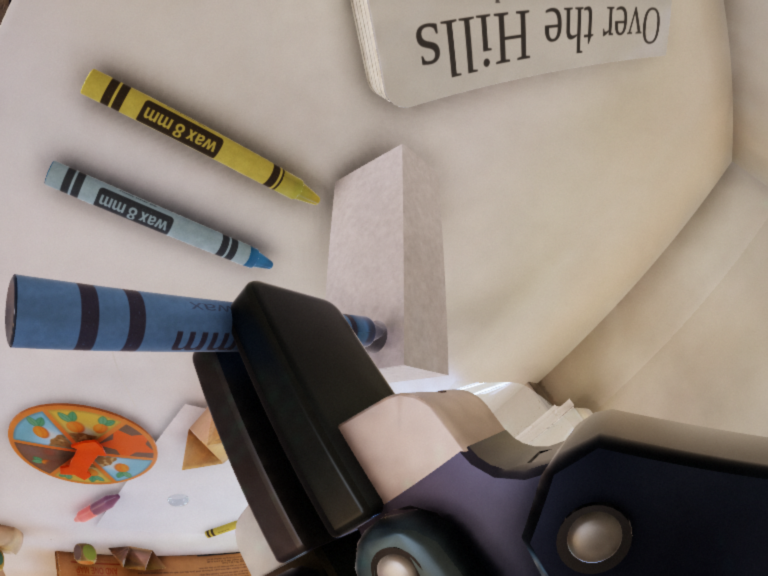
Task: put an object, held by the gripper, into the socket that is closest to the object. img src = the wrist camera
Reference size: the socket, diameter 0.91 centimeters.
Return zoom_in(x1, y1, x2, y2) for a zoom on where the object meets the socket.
zoom_in(340, 290, 440, 390)
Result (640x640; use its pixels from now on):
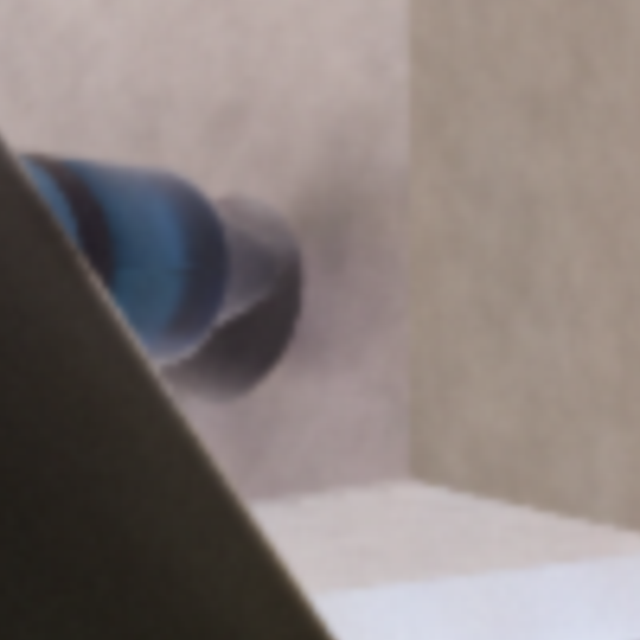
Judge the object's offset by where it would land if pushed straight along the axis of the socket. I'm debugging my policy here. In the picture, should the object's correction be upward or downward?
Downward
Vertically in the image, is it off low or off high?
High
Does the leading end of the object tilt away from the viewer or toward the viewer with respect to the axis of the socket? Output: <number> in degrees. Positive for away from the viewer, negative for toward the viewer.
18
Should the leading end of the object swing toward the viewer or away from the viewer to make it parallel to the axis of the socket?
Toward
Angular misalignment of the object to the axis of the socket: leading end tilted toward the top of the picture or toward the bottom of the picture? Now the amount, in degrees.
Up, 8°
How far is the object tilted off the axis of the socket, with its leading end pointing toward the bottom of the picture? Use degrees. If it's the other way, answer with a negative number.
-8
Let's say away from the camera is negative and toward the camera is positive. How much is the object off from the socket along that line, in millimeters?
+1.6 mm
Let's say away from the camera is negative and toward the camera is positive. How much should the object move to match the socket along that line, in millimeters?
-1.6 mm
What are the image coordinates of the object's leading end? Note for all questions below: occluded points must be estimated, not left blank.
(256, 268)
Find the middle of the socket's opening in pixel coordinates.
(221, 299)
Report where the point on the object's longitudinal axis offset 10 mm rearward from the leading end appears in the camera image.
(135, 265)
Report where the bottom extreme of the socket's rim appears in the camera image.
(189, 402)
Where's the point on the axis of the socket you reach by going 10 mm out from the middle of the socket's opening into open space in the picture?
(50, 246)
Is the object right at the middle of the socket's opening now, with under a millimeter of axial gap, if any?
Yes
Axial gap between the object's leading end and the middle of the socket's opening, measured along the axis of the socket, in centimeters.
0.02 cm
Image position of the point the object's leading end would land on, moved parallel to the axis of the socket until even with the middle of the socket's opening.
(259, 269)
